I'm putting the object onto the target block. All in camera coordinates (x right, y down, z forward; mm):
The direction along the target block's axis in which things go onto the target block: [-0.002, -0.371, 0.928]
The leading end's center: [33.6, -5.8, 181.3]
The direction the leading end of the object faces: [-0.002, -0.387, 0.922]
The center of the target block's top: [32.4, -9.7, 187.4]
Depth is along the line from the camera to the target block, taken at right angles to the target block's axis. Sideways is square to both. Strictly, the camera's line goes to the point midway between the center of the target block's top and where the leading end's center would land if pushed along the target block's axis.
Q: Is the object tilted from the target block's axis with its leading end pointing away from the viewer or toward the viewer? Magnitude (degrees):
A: 1° toward
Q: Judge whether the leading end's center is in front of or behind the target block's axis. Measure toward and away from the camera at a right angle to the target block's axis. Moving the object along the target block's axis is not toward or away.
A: behind
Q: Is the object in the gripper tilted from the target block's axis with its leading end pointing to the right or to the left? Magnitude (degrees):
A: 0°
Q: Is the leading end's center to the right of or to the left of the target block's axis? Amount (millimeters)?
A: 0.3 mm right
